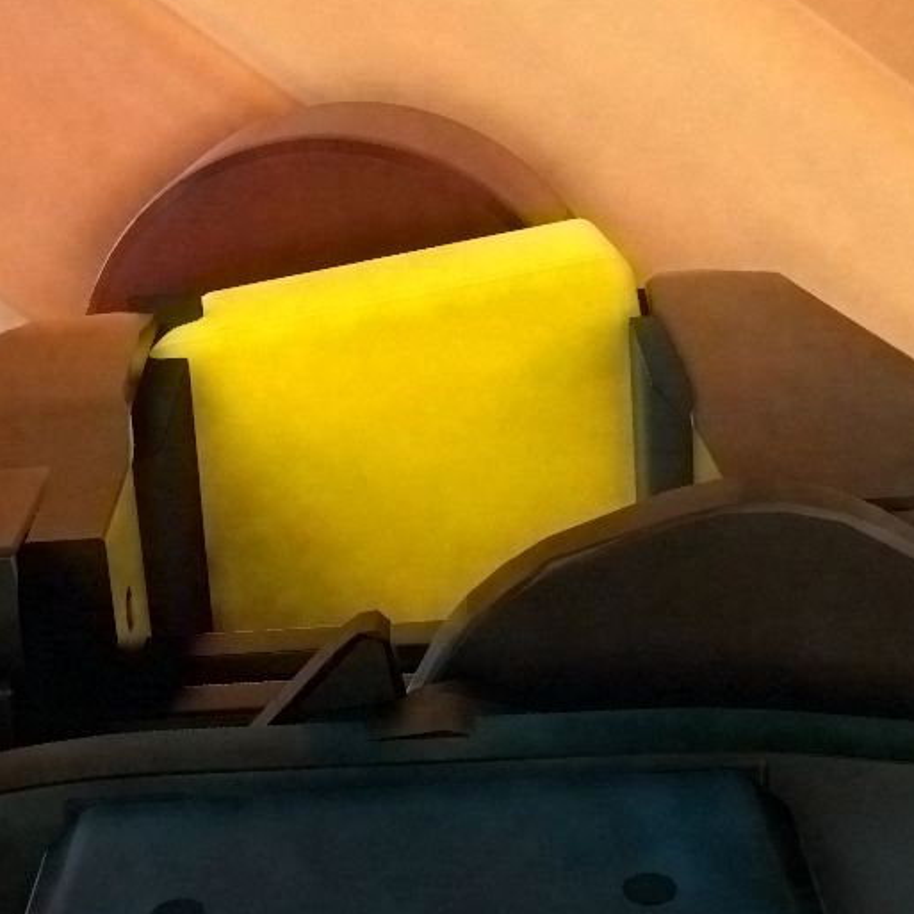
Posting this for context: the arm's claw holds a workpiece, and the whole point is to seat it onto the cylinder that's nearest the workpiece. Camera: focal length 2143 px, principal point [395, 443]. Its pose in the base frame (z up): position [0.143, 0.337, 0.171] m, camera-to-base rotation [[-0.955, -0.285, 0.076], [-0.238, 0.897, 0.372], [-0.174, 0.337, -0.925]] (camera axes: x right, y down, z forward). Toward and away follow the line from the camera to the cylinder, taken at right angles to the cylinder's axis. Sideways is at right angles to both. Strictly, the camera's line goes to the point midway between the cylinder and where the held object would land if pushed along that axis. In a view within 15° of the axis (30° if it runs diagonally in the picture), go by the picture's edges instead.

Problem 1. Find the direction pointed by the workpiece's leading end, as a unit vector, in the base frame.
[0.11, 0.20, -0.97]

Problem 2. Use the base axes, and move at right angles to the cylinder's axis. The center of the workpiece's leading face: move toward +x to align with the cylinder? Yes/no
Yes

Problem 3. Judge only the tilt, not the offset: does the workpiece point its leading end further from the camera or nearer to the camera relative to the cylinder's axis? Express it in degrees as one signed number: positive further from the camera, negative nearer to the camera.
12.8

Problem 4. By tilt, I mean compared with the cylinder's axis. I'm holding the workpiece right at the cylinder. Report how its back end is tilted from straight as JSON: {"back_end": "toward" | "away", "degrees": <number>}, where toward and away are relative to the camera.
{"back_end": "toward", "degrees": 12.8}

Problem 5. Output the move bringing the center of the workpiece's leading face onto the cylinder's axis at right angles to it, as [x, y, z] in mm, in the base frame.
[8.6, 2.0, 0.0]

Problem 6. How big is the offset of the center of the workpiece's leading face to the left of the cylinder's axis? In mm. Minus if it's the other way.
-8.0

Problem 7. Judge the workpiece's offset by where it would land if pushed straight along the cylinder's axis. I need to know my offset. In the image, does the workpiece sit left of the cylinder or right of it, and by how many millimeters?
Right of it, 8.0 mm

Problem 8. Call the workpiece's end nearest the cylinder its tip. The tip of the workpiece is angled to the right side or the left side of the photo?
It is angled to the left side.

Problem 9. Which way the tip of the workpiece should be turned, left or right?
It should be turned to the right.
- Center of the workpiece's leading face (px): [431, 446]
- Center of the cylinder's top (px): [332, 408]
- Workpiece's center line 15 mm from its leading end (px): [431, 486]
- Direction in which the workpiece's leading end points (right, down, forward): [0.02, -0.18, 0.98]
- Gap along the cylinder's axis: 6.7 mm
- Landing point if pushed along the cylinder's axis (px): [445, 416]
